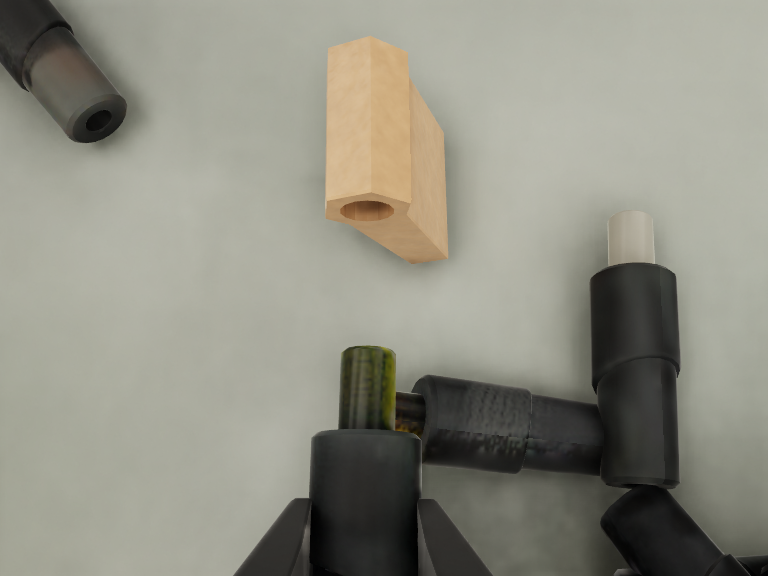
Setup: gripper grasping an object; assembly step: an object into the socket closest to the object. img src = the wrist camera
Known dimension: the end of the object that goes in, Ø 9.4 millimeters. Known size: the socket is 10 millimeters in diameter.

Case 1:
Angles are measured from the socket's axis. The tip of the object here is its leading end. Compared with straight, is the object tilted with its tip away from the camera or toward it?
It's tilted with its tip away from the camera.

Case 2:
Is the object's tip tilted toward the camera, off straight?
No.

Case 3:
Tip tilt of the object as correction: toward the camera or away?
As correction, the tip should be tilted 1.5° toward the camera.

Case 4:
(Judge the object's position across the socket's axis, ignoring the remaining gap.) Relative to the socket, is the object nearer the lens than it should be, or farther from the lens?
Nearer

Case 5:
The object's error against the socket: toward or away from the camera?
Toward

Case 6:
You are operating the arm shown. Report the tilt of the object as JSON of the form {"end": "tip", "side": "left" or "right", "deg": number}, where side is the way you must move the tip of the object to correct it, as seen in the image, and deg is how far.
{"end": "tip", "side": "left", "deg": 1.5}
